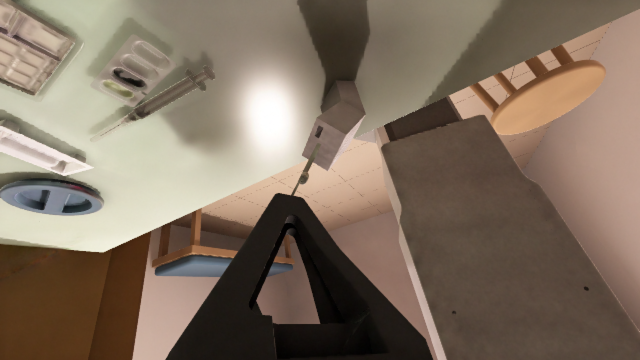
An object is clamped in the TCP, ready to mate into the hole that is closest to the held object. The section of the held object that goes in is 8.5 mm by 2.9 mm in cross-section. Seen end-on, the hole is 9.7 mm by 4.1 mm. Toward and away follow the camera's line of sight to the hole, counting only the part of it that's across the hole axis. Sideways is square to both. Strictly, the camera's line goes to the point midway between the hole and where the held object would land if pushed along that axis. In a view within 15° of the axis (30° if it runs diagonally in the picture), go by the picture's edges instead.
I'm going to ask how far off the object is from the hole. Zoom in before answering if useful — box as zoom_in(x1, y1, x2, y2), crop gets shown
zoom_in(270, 80, 370, 180)
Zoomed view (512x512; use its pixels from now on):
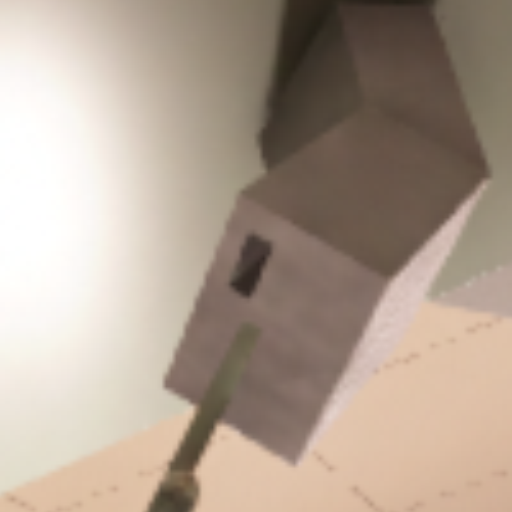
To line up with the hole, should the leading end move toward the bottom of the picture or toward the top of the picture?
Up
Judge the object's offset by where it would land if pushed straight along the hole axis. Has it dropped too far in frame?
Yes
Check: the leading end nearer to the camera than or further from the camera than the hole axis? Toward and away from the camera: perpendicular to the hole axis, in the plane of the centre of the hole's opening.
Nearer
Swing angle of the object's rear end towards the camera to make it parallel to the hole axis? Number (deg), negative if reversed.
-4.8
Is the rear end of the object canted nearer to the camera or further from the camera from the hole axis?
Nearer
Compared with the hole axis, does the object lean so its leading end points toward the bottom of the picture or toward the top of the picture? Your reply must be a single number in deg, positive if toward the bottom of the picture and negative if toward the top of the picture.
-10.2
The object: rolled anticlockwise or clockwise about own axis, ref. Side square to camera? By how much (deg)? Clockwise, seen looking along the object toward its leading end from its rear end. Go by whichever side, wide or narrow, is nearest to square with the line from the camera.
Anticlockwise, 0.9°
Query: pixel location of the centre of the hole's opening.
[250, 265]
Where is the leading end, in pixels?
[249, 334]
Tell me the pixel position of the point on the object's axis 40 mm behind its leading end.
[168, 497]
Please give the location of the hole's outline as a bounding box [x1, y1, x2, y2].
[227, 231, 273, 299]
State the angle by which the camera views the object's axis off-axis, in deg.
30.1°
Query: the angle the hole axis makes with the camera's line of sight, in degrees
30.8°
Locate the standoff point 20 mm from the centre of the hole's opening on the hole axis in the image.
[190, 314]
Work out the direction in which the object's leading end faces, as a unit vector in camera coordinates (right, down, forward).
[0.22, -0.57, 0.79]
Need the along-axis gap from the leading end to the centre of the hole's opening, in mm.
16.1 mm
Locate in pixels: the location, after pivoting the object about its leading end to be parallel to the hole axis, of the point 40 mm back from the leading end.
[105, 466]
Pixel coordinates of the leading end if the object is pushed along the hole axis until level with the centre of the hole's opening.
[293, 294]
